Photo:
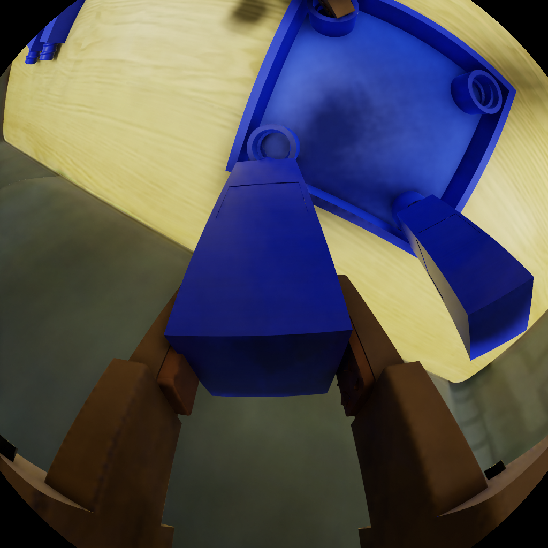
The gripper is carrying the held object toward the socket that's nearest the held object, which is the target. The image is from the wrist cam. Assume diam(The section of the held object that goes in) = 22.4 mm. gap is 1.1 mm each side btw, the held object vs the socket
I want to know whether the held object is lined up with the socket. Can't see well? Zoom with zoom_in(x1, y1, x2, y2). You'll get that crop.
zoom_in(150, 100, 290, 240)
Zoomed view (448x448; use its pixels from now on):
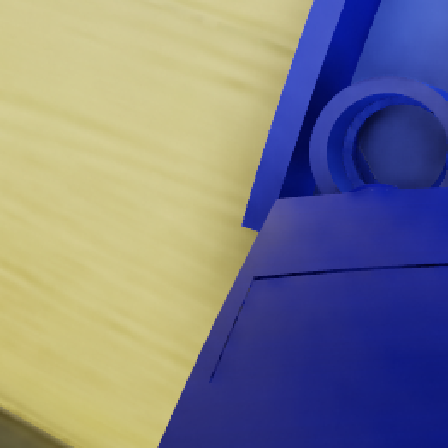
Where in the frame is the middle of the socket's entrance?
(387, 153)
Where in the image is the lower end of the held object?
(377, 231)
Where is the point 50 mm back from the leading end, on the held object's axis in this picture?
(373, 339)
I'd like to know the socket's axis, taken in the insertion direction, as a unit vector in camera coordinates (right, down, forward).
[0.20, -0.54, 0.82]
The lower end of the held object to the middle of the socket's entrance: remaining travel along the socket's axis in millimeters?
Hard to tell when looking along the axis: probably 0 to 10 mm. A side view would settle it.
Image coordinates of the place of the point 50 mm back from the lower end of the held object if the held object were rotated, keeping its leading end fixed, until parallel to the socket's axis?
(293, 286)
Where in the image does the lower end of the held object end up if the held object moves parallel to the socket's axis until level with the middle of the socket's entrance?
(382, 228)
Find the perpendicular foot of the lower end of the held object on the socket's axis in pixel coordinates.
(381, 154)
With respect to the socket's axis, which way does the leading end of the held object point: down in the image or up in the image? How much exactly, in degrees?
up, 9°
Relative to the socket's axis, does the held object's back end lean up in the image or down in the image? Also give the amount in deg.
down, 9°
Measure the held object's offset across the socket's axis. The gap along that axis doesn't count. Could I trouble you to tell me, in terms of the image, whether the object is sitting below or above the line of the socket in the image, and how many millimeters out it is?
Below, 15.3 mm
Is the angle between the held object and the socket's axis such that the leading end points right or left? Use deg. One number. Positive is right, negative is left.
-12
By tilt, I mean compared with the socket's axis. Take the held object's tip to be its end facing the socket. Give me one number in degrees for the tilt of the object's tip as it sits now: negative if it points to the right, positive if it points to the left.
+12°
